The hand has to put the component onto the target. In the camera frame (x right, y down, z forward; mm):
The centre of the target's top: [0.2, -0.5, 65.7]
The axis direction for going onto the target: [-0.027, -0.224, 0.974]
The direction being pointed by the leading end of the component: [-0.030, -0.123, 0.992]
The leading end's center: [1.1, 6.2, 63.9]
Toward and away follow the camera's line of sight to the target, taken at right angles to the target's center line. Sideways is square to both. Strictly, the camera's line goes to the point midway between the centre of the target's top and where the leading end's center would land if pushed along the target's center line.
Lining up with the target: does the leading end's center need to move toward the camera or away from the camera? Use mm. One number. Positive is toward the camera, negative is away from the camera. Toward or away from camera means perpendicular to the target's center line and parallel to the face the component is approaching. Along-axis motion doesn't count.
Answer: 6.2

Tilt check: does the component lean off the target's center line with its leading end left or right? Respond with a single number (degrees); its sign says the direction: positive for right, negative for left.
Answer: -1

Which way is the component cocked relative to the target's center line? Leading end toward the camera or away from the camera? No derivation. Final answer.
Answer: away
